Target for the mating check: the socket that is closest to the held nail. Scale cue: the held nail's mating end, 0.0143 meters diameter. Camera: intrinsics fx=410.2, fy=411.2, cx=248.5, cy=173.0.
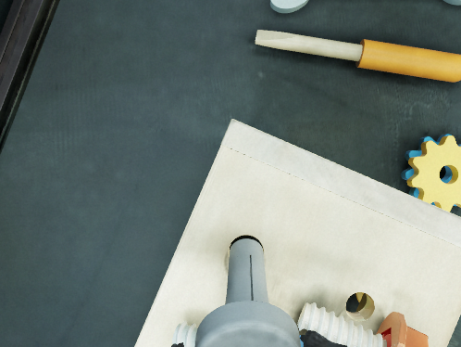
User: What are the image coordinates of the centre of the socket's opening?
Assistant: (246, 252)
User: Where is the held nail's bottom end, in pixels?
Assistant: (246, 252)
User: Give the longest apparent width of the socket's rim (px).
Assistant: 36
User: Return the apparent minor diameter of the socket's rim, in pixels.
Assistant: 35
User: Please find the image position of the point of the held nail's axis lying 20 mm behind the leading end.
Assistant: (246, 285)
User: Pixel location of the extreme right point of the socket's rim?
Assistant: (263, 252)
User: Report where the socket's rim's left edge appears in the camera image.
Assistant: (228, 252)
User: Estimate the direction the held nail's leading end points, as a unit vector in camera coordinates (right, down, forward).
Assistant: [-0.02, -0.44, 0.90]
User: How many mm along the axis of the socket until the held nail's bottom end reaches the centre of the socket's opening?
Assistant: Unclear when looking along the axis: probably 1 to 20 mm. A look from the side would settle it.
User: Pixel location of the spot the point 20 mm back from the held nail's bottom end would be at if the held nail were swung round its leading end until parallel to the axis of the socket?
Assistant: (246, 262)
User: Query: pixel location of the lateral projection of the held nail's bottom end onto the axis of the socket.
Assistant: (246, 256)
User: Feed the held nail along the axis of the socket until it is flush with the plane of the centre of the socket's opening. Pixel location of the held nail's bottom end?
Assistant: (246, 248)
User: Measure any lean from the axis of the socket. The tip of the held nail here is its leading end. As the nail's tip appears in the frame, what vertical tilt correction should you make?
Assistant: Tip tilted down
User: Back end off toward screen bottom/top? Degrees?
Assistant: Toward screen bottom, 26°
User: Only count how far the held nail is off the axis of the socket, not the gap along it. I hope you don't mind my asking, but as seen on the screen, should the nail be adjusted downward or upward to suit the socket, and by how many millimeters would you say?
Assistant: Downward, 1.6 mm
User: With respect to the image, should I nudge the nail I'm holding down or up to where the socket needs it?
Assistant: down
